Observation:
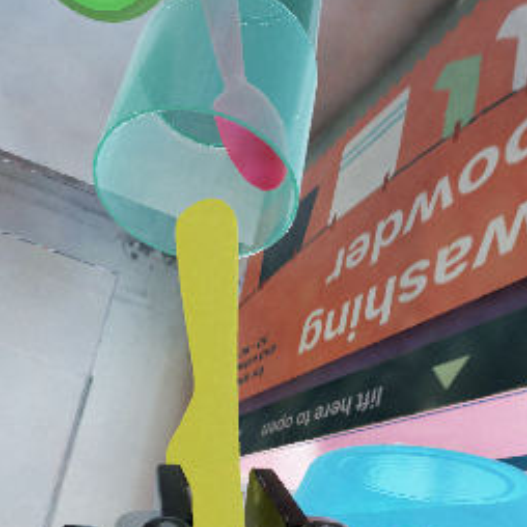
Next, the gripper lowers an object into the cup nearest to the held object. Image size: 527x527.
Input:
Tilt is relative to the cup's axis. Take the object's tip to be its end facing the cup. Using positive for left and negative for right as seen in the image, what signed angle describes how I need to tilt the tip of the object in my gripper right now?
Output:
-11°
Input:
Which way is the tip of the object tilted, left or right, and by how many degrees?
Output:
Left, 11 degrees
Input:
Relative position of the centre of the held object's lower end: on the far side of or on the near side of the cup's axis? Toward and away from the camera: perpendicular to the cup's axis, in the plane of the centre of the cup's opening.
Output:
Near side
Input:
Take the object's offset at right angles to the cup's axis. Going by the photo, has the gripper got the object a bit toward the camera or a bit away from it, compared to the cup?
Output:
A bit toward the camera, 3 mm.
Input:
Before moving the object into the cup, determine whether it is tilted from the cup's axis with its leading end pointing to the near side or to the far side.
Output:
Far side
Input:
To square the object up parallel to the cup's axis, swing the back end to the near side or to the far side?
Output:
Far side
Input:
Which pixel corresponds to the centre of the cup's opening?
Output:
(192, 195)
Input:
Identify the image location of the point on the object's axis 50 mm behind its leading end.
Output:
(211, 294)
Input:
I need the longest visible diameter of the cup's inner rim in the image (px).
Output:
201 px
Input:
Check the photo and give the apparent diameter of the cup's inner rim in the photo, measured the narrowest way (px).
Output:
144 px
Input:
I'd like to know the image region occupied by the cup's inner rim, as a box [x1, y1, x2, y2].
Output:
[96, 108, 294, 258]
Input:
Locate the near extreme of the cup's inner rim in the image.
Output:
(212, 112)
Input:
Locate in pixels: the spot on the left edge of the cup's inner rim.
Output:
(96, 171)
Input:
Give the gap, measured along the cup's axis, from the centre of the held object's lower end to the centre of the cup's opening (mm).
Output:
2 mm
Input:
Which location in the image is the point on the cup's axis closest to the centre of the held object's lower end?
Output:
(191, 199)
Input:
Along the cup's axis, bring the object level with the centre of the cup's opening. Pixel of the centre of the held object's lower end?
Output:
(210, 195)
